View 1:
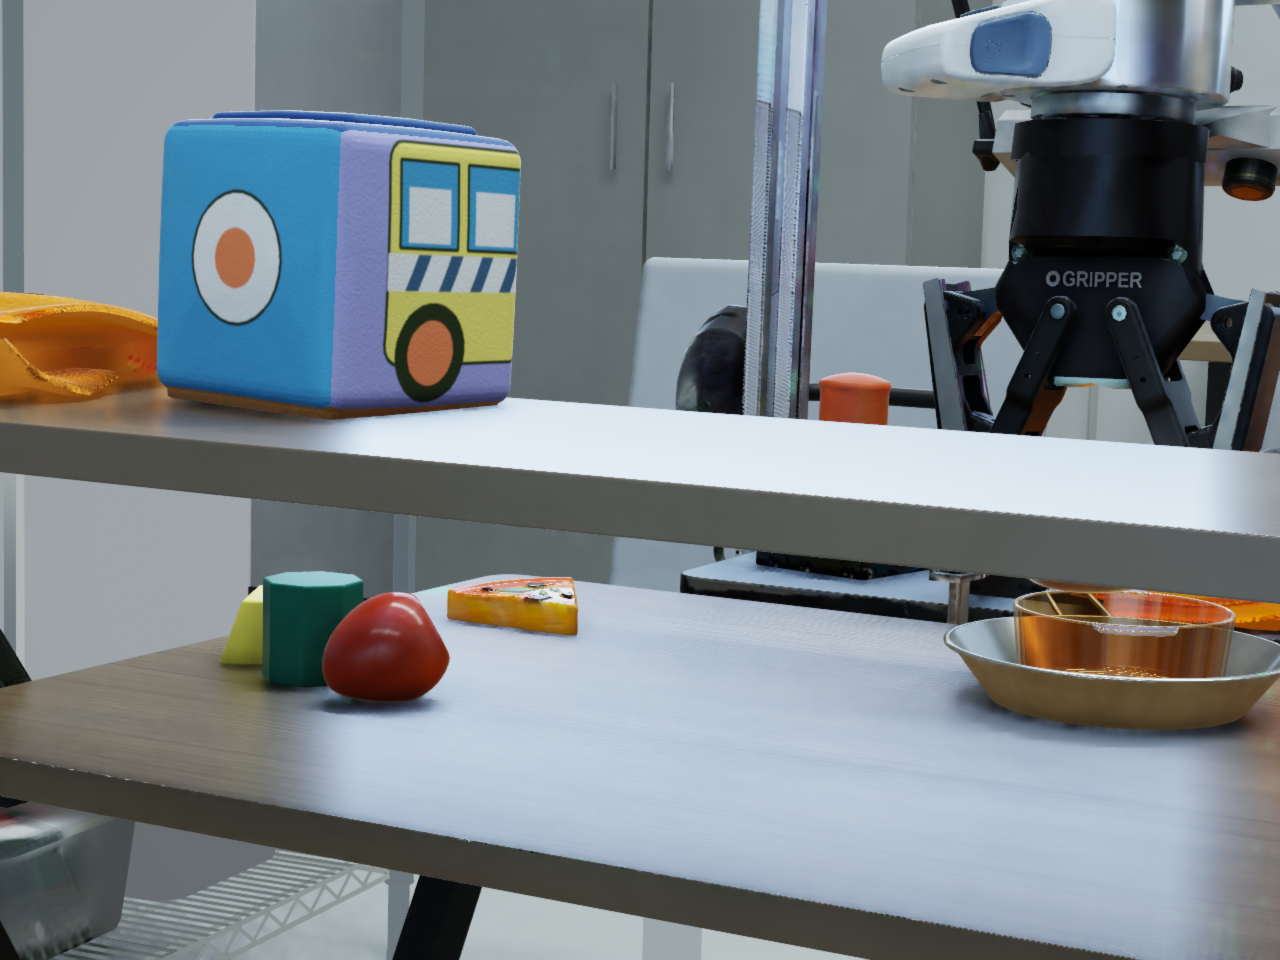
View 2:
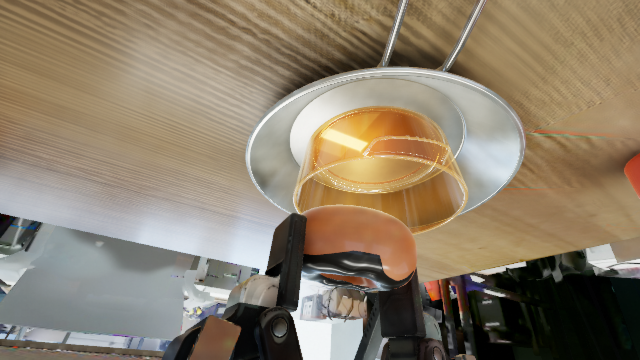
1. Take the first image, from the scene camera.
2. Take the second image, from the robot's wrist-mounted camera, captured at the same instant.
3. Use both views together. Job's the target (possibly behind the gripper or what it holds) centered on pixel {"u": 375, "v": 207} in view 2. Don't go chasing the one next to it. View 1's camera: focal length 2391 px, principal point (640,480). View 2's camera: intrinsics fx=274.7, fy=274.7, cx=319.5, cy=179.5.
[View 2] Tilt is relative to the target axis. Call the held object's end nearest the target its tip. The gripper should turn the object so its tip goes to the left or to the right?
So the tip goes to the left.
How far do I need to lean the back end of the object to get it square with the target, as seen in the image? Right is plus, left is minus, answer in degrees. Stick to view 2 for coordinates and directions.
4°
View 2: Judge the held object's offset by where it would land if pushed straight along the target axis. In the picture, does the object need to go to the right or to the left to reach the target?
It needs to go to the right.
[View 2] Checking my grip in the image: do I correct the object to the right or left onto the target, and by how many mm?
Right, 13 mm
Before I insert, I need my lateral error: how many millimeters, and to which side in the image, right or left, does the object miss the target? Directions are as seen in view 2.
13 mm, left
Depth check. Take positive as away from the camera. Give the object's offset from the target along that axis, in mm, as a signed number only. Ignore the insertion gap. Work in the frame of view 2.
-5
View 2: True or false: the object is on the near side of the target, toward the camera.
True
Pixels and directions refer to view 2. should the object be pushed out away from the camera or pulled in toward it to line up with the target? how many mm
pushed out away from the camera, 5 mm
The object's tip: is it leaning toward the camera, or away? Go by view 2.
toward
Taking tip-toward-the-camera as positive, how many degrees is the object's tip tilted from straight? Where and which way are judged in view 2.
6 degrees
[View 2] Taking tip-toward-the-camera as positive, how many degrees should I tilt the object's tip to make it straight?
-6 degrees
